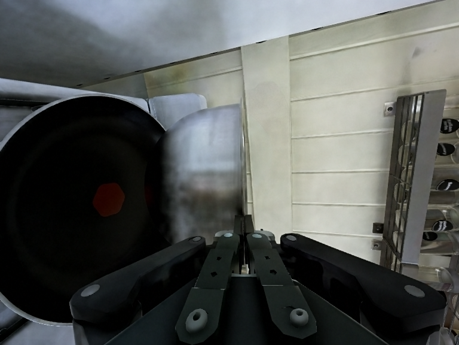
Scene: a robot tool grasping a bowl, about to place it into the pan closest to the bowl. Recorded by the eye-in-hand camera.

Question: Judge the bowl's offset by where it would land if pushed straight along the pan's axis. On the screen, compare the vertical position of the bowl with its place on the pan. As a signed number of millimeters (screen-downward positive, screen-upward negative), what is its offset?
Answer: -20 mm

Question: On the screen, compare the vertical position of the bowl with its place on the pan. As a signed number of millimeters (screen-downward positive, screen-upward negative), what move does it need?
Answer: +20 mm

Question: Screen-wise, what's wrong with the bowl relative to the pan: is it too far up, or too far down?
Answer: It's too far up on the screen.

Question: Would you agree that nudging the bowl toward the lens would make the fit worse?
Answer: No

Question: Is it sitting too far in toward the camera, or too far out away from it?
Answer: Too far out away from it

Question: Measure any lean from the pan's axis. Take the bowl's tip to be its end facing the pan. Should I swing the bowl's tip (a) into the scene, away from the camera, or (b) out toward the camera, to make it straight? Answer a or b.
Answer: a

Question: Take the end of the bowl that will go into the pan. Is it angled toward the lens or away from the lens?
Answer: Toward the lens
